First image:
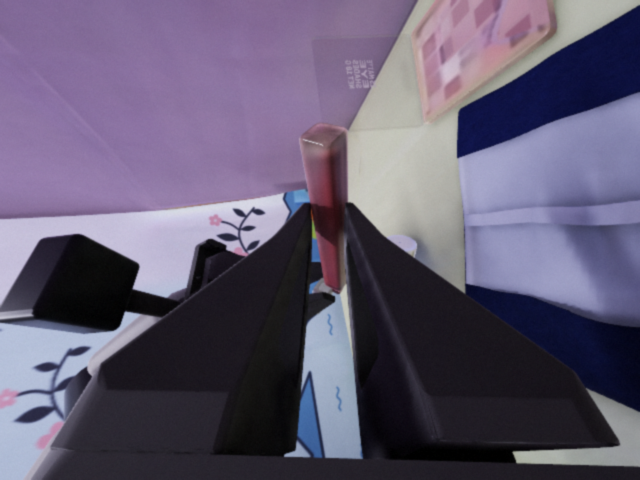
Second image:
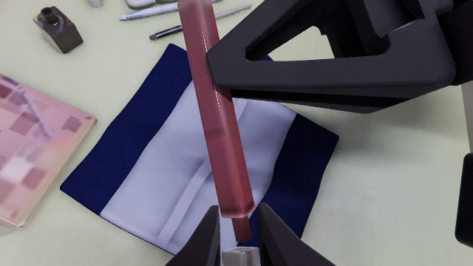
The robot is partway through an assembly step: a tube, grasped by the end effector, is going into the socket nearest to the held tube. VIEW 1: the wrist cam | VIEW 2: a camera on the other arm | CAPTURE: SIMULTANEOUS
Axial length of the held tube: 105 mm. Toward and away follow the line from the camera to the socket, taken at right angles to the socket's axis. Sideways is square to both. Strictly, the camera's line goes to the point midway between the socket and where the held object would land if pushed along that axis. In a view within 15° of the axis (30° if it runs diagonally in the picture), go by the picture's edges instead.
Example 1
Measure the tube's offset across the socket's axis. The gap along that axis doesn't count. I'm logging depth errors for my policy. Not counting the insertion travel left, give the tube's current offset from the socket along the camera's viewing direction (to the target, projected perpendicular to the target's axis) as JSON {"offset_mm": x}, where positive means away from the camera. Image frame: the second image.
{"offset_mm": 7.9}

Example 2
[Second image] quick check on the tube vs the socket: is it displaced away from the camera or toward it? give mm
away from the camera, 7.9 mm

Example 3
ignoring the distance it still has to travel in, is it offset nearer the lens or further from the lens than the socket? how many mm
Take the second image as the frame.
further from the lens, 7.9 mm

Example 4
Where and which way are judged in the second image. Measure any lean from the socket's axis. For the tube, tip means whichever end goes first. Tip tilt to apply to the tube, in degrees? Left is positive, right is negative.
+7°

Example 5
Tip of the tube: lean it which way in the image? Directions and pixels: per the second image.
Left

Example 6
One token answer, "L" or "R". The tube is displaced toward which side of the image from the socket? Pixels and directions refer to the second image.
R

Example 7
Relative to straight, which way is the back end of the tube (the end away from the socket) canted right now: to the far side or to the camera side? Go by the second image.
Camera side
